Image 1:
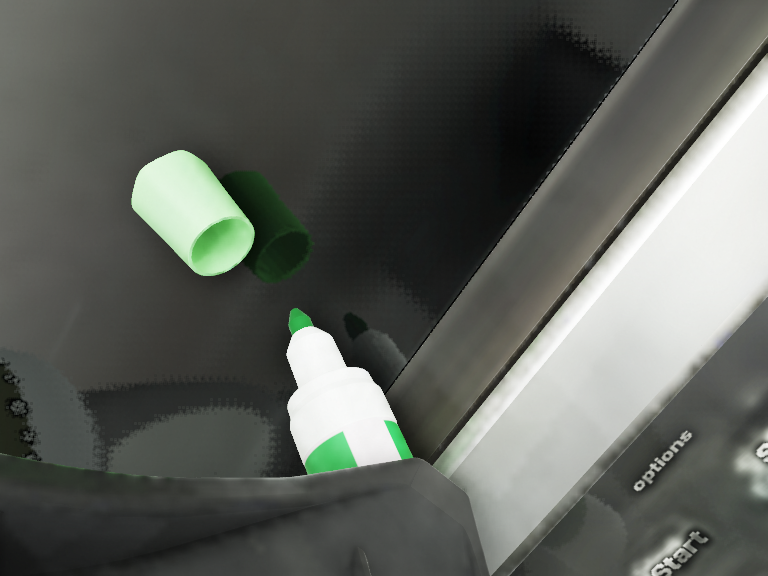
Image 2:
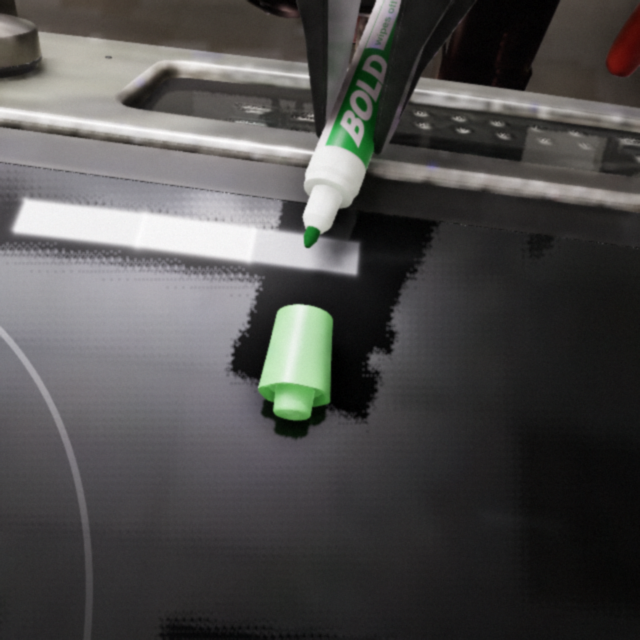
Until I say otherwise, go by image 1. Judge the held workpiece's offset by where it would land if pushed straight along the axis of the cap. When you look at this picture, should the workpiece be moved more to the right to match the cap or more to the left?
left

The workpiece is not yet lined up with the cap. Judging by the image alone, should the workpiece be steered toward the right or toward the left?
Toward the left

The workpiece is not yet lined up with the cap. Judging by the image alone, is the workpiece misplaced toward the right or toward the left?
Toward the right

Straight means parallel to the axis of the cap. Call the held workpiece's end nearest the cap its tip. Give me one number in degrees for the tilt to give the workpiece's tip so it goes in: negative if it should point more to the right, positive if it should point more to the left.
+15.1°

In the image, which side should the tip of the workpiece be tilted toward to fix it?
Left
